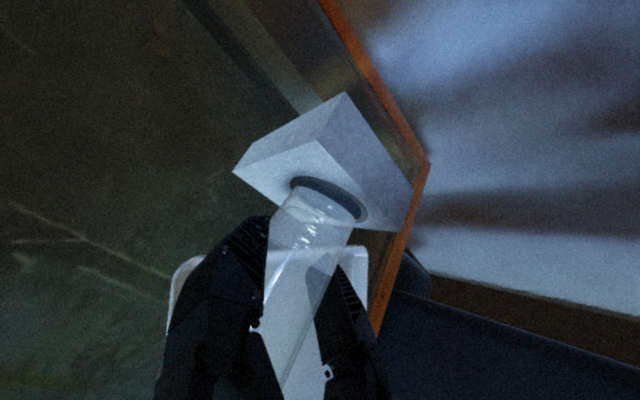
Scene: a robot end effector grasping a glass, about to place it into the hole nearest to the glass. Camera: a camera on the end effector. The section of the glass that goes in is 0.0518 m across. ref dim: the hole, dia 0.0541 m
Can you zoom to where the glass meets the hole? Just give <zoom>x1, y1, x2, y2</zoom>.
<zoom>170, 80, 490, 400</zoom>
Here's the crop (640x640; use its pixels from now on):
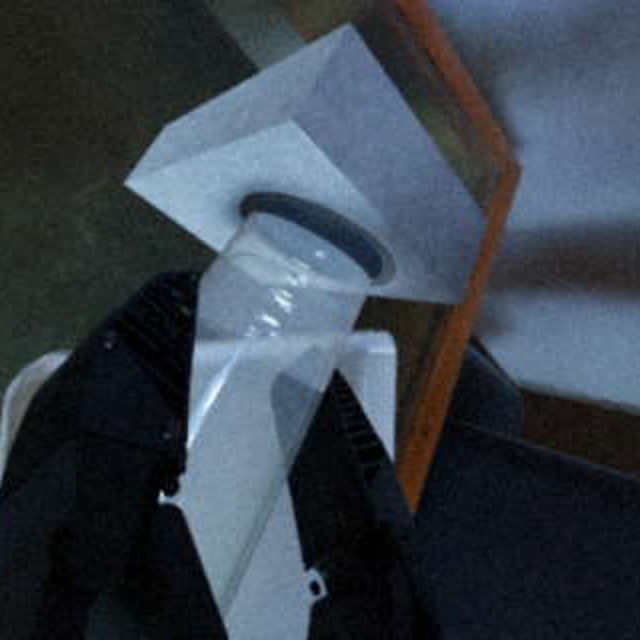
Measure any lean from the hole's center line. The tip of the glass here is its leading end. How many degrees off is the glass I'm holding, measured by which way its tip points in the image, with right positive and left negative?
4°
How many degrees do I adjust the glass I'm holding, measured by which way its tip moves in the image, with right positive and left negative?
-4°
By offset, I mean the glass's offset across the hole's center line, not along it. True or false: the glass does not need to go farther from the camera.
False
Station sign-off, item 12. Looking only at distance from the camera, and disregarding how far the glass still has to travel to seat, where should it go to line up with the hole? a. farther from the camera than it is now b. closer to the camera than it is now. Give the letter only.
a
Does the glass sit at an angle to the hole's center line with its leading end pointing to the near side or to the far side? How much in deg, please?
9° to the near side
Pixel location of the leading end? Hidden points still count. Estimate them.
(310, 248)
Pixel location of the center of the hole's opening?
(314, 244)
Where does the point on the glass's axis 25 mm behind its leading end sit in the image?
(274, 310)
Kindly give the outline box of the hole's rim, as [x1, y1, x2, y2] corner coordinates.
[251, 201, 382, 280]
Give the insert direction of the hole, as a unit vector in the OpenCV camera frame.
[0.42, -0.83, 0.37]
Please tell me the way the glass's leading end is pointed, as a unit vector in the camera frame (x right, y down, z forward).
[0.50, -0.84, 0.22]
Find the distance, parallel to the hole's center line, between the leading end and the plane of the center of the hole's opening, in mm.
6.1 mm
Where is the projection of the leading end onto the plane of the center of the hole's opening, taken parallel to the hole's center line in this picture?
(317, 234)
